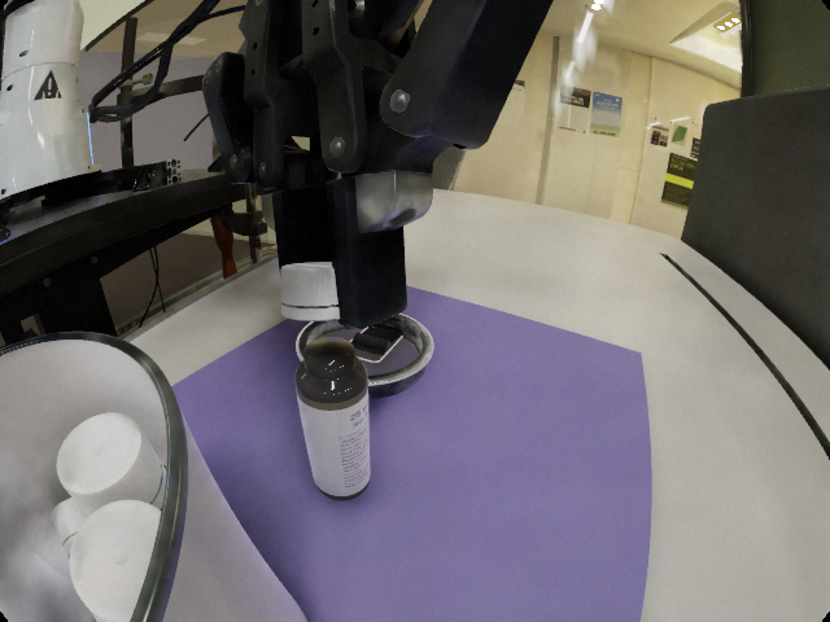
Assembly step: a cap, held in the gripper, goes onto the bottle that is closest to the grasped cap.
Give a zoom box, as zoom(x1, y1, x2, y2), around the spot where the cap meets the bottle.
zoom(250, 240, 420, 410)
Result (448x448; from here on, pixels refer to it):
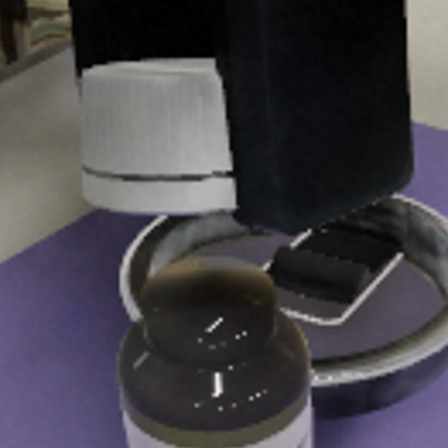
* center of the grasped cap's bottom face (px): (184, 192)
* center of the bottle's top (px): (207, 292)
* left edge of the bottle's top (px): (139, 296)
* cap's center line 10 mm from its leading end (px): (181, 98)
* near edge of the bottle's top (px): (211, 332)
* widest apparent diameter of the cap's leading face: 201 px
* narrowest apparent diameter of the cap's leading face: 43 px
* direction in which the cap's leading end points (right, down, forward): [-0.01, 0.98, 0.21]
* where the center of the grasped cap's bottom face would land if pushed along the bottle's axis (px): (193, 305)
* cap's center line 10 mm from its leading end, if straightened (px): (179, 105)
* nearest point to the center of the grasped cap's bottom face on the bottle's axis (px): (200, 179)

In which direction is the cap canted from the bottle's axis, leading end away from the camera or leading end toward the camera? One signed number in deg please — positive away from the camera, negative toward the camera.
-15.6

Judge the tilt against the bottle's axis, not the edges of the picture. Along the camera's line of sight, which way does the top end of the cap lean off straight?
Away from the camera

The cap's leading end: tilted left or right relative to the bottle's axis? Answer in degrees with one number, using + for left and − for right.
1.1

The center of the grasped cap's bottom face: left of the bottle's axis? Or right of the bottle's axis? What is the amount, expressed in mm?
1.8 mm left

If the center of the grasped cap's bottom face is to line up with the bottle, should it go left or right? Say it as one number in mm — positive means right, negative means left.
1.8

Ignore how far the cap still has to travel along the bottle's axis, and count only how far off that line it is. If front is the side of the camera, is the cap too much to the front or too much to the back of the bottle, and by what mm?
Too much to the front, 2.6 mm.
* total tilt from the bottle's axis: 15.6°
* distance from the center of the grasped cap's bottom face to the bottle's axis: 3.2 mm
